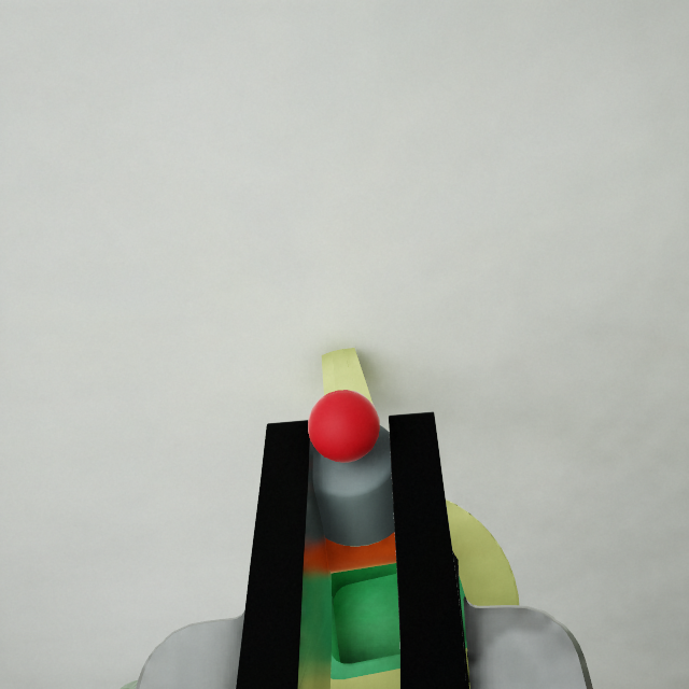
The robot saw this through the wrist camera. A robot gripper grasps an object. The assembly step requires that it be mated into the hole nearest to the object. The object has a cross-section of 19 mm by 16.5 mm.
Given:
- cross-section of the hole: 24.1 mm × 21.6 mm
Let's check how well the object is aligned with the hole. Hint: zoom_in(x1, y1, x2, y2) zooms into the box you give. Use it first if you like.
zoom_in(230, 279, 640, 689)
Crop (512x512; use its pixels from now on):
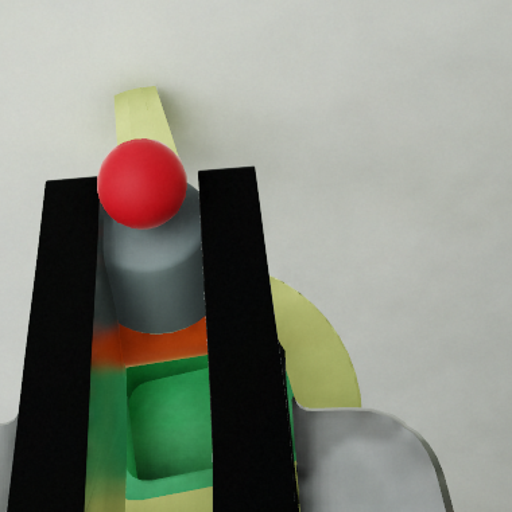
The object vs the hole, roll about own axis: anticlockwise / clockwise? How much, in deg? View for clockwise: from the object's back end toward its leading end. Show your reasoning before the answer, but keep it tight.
Across its leading end, its midline runs from [100, 322] to [235, 301]
Matched to the hole, that would run from [100, 325] to [234, 299]
So it's rolled about 2° clockwise
So: 2° clockwise
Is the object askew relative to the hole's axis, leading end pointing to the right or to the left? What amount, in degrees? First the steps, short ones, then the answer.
Leading end at [167, 312]
30 mm back along its center line: [137, 157]
If it were straight, that would be at [121, 162]
The difference has a component of 16.5 px to the right
At about 9.41 px/mm, that's 16.5 / 9.41 = 1.8 mm
Its back end leans asin(1.8 / 30) = 3° that way, so its leading end points to the left
So: 3° left
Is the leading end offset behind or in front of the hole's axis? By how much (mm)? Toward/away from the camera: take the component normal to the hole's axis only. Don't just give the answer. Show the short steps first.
Leading end at [167, 312], hole at [194, 396]
Gap along the axis ≈ 23.9 mm
Pushed straight in, it lands at [193, 394]
Its miss has a component of 2.4 px away from the viewer
Scale that way ≈ 6.34 px/mm
Offset = 2.4 / 6.34 = 0.4 mm
So: 0.4 mm behind
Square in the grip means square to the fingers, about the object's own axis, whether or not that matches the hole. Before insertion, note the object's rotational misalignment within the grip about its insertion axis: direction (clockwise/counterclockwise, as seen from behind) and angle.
Counterclockwise, 6°
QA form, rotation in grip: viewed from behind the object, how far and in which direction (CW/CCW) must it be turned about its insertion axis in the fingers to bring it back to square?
6° CW
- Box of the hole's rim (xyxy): [110, 317, 291, 487]
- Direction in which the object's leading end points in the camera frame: [0.13, 0.75, 0.65]
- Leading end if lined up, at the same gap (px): [168, 314]
